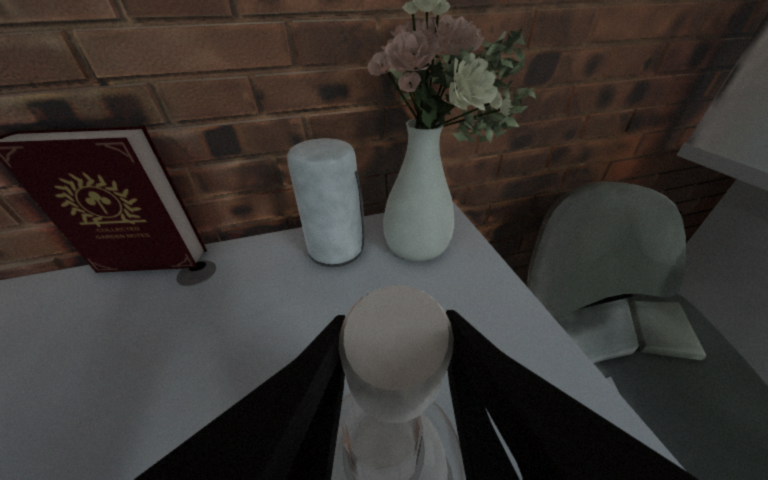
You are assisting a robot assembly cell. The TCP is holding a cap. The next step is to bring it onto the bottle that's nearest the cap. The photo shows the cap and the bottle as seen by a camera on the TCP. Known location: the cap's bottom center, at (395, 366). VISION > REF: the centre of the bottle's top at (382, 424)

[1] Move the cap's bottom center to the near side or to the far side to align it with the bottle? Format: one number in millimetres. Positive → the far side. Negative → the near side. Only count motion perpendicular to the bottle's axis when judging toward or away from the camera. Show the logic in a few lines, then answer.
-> Bottom at (395, 366), bottle at (382, 424)
Gap along the axis ≈ 24.0 mm
Pushed straight on, it lands at (395, 395)
Its miss has a component of 29.0 px to the far side
Scale that way ≈ 2.57 px/mm
Offset = 29.0 / 2.57 = 11.3 mm
Final answer: -11.3
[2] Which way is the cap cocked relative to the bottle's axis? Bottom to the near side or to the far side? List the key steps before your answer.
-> If it were straight, the cap would be seen about 29° from end-on
It's seen about 19° from end-on
Its rear end leans 29 - 19 = 10° to the near side, so its bottom points to the far side
Final answer: far side
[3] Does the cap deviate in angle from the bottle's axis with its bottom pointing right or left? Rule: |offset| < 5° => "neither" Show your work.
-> Bottom at (395, 366)
20 mm back along its center line: (395, 344)
If it were straight, that would be at (395, 335)
The difference has a component of 0.3 px left
At about 3.01 px/mm, that's 0.3 / 3.01 = 0.1 mm
Its rear end leans asin(0.1 / 20) = 0° that way
Final answer: neither
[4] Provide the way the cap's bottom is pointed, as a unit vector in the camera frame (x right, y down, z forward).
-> [0.02, 0.66, 0.75]
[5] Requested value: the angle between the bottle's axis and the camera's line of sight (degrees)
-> 20°
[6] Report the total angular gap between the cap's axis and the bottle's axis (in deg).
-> 10°
